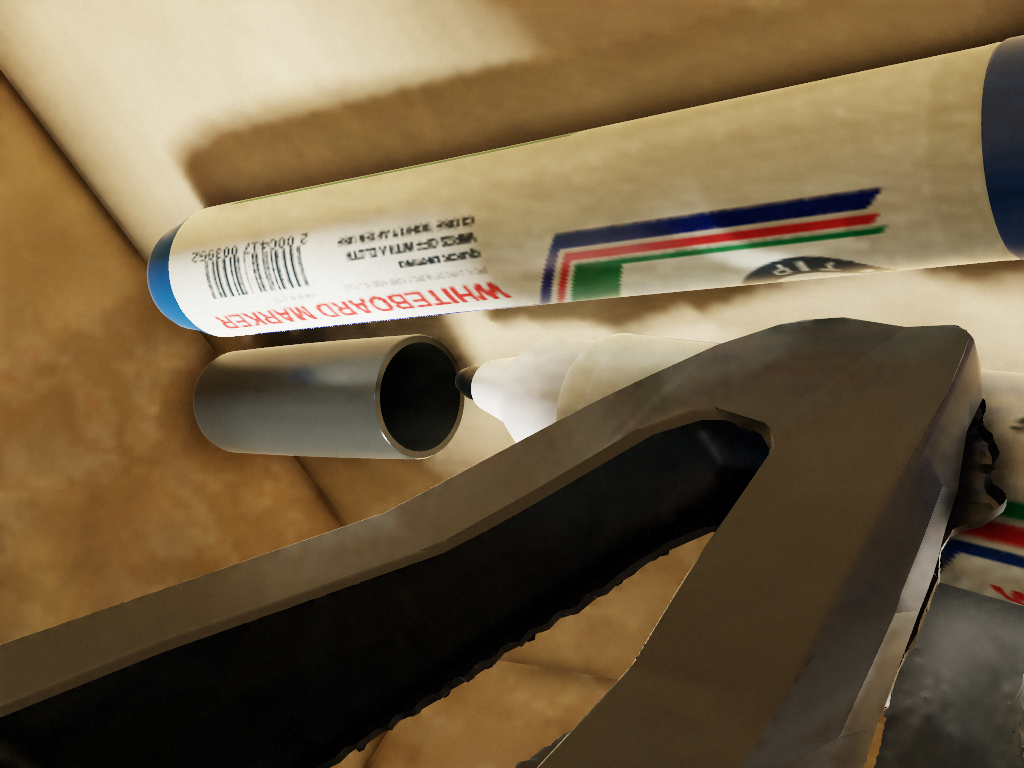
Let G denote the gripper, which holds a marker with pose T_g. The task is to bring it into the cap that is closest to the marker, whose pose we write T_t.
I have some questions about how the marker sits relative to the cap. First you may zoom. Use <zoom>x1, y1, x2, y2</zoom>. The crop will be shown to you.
<zoom>210, 210, 660, 660</zoom>
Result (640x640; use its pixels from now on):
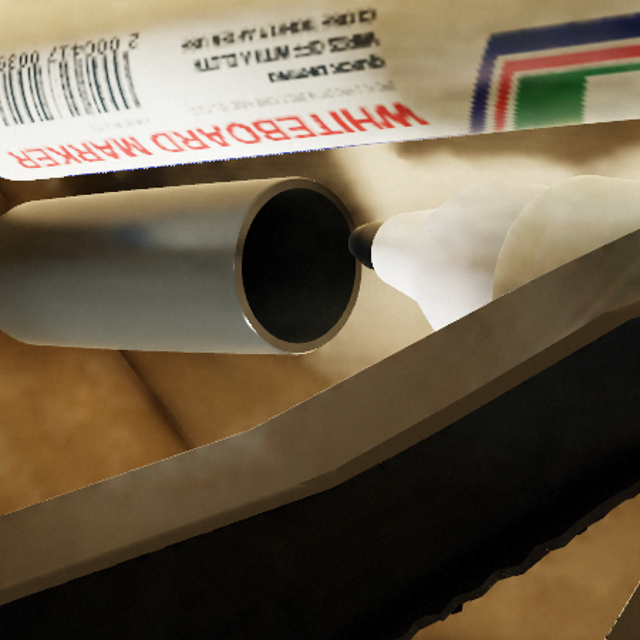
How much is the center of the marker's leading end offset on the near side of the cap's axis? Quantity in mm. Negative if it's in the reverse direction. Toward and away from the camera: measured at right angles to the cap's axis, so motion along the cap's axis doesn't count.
-0.2
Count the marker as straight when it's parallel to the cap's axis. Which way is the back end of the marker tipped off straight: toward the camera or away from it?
The back end is tipped toward the camera.
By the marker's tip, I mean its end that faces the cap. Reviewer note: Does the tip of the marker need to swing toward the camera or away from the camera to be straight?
The tip needs to swing 13° toward the camera.
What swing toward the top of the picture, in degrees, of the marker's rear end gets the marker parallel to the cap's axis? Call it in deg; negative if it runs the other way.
+7
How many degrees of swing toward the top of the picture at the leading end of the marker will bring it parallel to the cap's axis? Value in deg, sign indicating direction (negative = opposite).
-7
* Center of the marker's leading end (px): (357, 241)
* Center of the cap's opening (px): (300, 264)
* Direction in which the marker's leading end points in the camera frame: [-0.59, -0.11, 0.80]
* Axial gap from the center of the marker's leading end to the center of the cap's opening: 6.6 mm
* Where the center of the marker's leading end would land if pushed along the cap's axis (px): (301, 243)
